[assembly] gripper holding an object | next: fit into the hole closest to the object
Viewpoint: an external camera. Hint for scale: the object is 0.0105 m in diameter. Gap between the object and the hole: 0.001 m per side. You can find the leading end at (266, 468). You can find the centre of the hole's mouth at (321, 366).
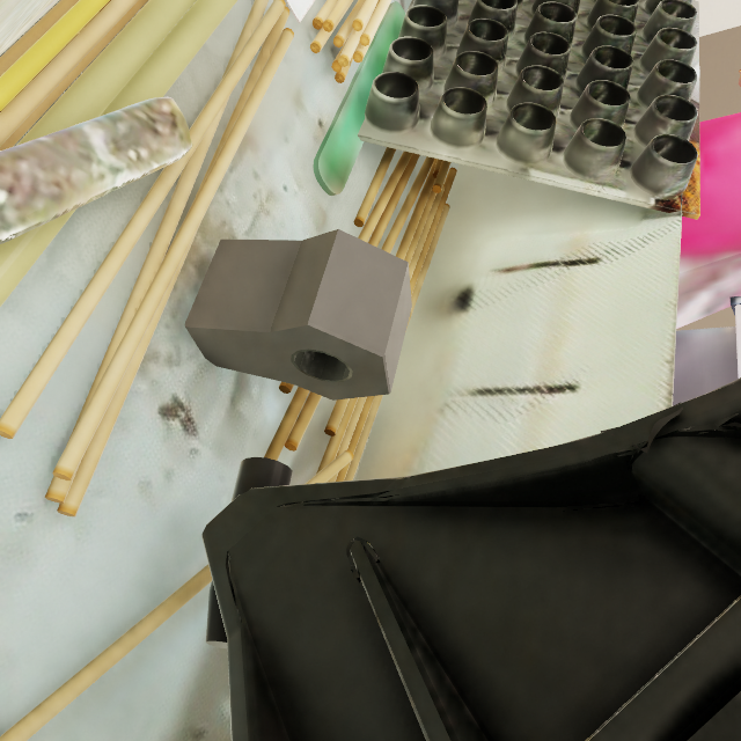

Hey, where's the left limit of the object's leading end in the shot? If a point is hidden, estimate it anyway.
(240, 462)
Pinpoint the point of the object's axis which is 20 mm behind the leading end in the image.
(244, 568)
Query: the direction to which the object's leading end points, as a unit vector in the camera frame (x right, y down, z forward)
[0.12, -0.84, 0.52]
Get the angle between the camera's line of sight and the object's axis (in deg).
68
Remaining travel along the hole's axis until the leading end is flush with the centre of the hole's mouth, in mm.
24.7 mm
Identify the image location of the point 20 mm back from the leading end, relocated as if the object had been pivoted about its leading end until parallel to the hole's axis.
(234, 568)
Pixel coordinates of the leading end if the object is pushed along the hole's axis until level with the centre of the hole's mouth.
(300, 361)
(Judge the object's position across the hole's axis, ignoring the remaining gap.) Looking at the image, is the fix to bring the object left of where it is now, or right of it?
The fix is to bring it right.
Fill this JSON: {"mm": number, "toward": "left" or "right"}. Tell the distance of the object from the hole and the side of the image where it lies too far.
{"mm": 4.5, "toward": "left"}
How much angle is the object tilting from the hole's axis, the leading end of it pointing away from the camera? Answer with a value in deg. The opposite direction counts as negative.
5
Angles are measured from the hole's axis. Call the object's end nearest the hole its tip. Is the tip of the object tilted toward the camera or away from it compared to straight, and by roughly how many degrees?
Away from the camera, 5°
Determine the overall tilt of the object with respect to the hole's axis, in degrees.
7
